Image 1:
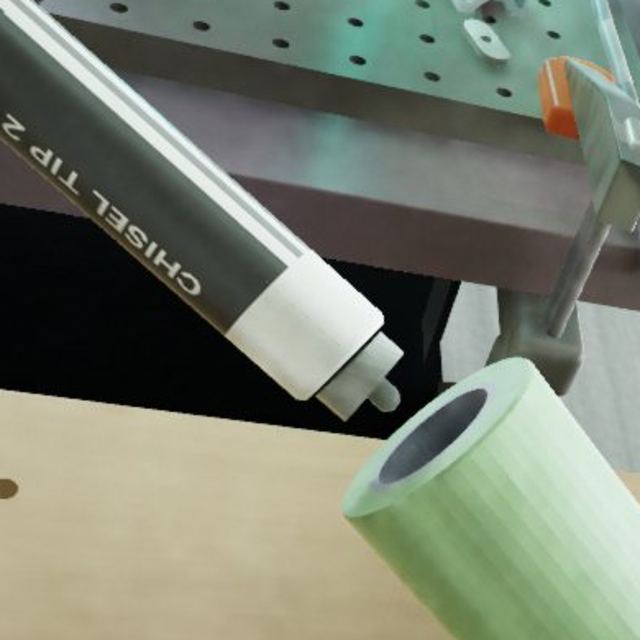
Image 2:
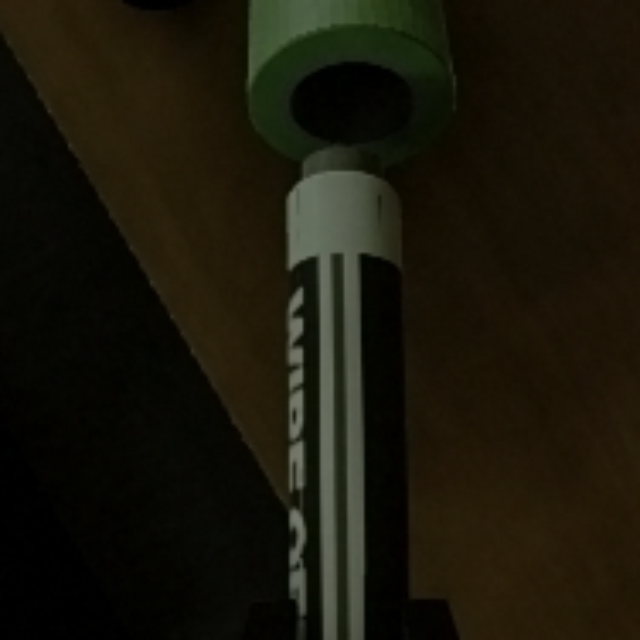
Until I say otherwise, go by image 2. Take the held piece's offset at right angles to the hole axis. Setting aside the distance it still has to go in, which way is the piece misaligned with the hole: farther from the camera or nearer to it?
Farther
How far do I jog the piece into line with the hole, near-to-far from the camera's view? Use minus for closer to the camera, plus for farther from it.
-3.6 mm
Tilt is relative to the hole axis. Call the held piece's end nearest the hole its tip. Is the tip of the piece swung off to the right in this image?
Yes.
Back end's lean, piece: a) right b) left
b
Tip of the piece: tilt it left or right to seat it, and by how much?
Left by 1.7°
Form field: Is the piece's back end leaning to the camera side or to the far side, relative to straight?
The back end leans 12.6° to the far side.
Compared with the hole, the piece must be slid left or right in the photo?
Right
